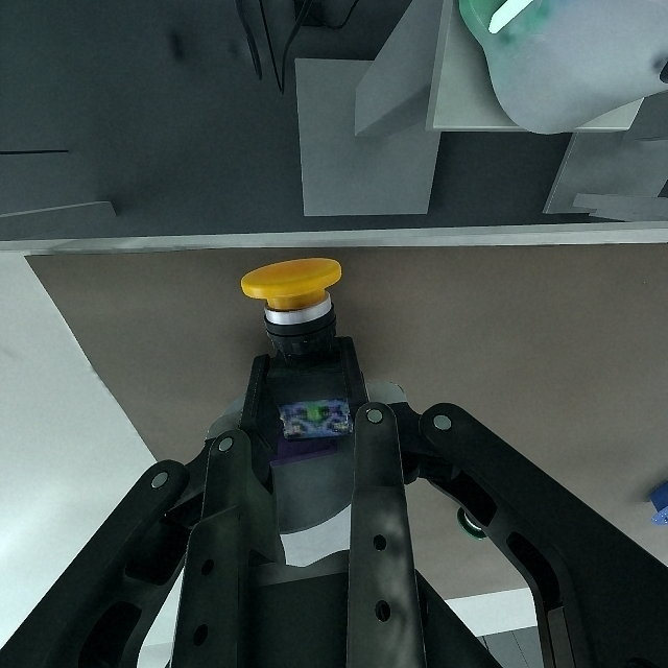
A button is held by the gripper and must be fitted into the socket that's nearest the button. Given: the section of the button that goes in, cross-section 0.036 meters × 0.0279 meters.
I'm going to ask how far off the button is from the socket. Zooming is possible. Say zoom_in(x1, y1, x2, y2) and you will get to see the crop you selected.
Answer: zoom_in(180, 210, 460, 490)
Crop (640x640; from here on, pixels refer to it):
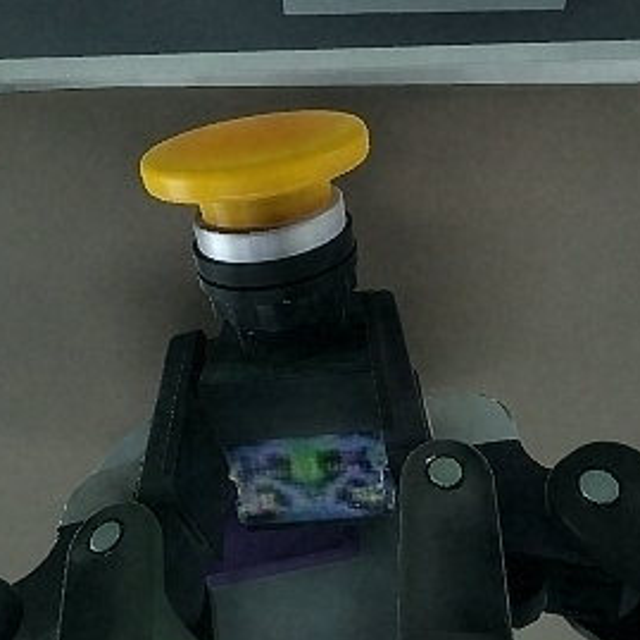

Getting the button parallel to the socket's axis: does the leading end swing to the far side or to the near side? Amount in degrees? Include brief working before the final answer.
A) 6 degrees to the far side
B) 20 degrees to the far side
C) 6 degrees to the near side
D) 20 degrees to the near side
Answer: Leading end at [323, 476]
50 mm back along its center line: [283, 280]
If it were straight, that would be at [291, 291]
The difference has a component of 13.8 px to the far side
At about 2.89 px/mm, that's 13.8 / 2.89 = 4.8 mm
Its rear end leans asin(4.8 / 50) = 6° that way, so its leading end points to the near side
Answer: A

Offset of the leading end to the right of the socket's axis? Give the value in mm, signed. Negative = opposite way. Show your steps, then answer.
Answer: Leading end at [323, 476], socket at [259, 503]
Gap along the axis ≈ 6.9 mm
Pushed straight in, it lands at [326, 496]
Its miss has a component of 67.6 px right
Scale that way ≈ 4.37 px/mm
Offset = 67.6 / 4.37 = 15.5 mm
Answer: +15.5

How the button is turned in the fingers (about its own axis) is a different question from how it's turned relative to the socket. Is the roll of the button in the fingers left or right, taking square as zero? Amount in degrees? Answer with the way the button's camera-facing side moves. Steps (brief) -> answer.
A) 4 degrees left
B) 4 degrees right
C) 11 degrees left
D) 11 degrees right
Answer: Across its leading end, its midline runs from [248, 482] to [399, 470]
Square in the fingers, that would run from [247, 486] to [399, 466]
So it's rolled about 4° left
Answer: A

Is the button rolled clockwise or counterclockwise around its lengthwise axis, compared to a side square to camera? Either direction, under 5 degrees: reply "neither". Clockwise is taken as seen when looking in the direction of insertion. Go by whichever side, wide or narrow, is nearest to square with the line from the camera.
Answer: Clockwise

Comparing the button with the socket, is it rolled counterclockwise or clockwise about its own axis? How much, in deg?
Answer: Clockwise, 10 degrees

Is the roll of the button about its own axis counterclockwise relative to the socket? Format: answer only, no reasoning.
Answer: No

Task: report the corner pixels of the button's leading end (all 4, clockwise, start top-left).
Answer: [258, 439], [397, 427], [403, 521], [236, 533]

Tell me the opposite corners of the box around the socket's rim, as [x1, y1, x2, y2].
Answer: [167, 438, 352, 583]

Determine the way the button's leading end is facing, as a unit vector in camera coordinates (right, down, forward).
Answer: [0.13, 0.88, 0.46]
